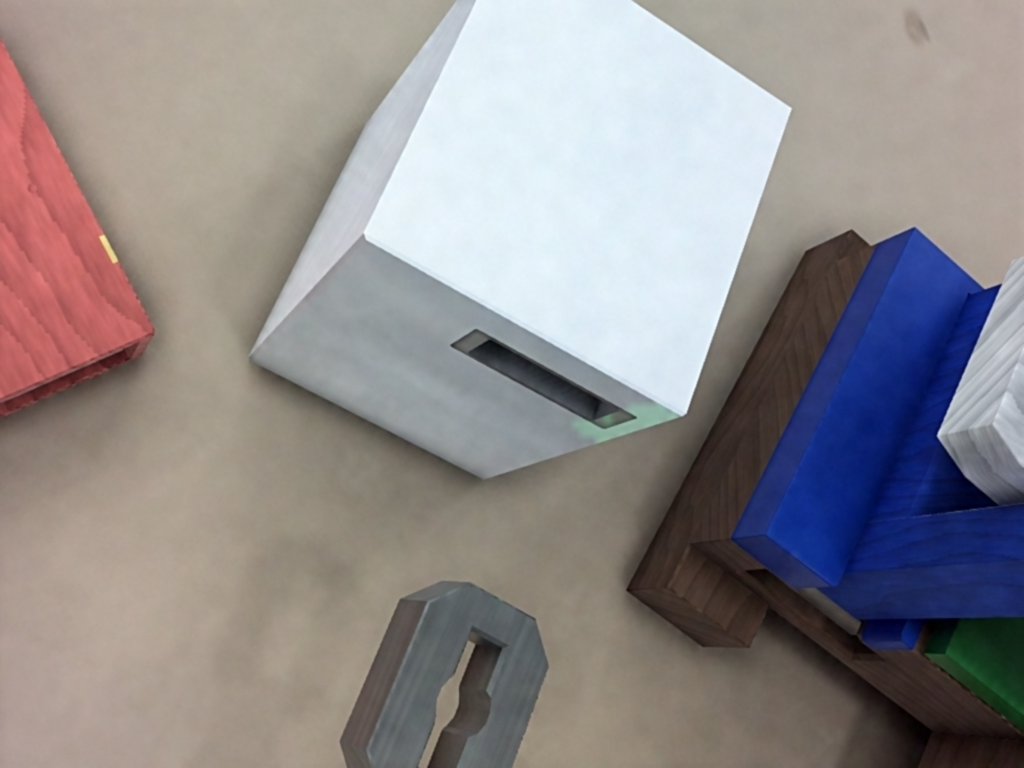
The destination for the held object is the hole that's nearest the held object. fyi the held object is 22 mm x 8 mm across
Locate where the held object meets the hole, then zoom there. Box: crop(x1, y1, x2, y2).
crop(330, 178, 920, 768)
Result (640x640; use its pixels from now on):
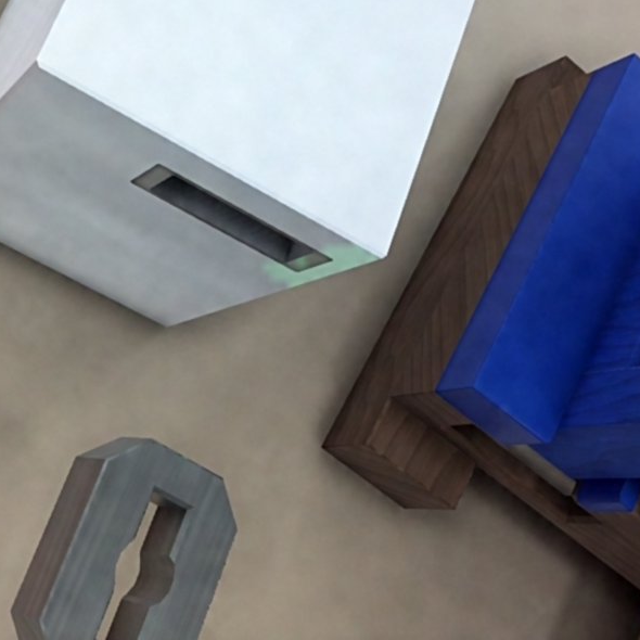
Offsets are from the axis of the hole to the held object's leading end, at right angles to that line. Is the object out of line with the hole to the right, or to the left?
right
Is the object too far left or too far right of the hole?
right
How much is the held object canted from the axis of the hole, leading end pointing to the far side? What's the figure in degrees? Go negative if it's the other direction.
1
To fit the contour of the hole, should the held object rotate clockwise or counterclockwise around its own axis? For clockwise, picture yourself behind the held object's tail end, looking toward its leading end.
counterclockwise
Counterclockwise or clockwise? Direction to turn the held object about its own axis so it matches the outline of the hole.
counterclockwise
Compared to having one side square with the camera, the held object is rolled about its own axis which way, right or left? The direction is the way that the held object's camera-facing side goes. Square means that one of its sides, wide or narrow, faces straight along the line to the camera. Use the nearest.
right
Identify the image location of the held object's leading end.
(172, 457)
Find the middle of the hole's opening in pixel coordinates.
(231, 220)
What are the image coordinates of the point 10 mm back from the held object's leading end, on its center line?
(143, 531)
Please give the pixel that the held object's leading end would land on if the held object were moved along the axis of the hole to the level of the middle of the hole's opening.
(259, 231)
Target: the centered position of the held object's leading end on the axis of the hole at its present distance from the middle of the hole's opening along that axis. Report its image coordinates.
(141, 445)
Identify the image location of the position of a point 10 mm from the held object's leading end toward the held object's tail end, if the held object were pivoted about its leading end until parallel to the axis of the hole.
(143, 531)
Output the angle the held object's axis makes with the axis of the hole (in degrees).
1
